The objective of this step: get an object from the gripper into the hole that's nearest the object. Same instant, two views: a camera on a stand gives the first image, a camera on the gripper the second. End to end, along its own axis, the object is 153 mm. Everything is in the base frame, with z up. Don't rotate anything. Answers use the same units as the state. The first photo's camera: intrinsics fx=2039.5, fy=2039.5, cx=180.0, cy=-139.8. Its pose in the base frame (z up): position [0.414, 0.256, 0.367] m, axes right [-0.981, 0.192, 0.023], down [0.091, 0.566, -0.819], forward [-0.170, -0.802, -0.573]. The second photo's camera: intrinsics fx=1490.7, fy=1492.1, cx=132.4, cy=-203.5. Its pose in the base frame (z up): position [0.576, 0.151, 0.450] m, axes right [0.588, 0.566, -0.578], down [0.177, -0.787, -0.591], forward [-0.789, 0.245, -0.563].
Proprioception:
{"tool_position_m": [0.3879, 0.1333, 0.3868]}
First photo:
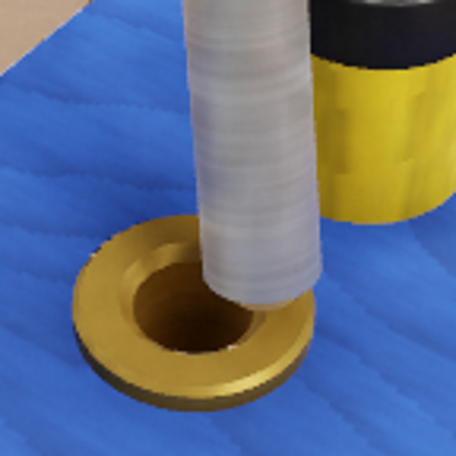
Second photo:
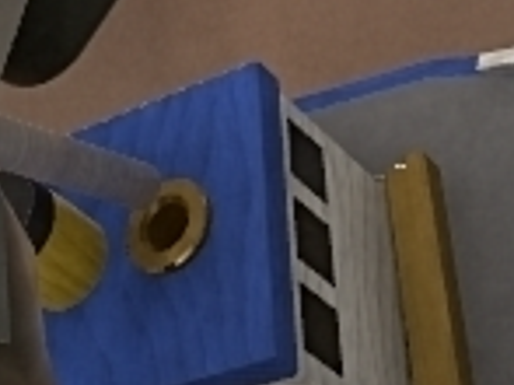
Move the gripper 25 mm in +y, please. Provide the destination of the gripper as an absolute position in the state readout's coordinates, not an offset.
[0.3879, 0.1583, 0.3868]
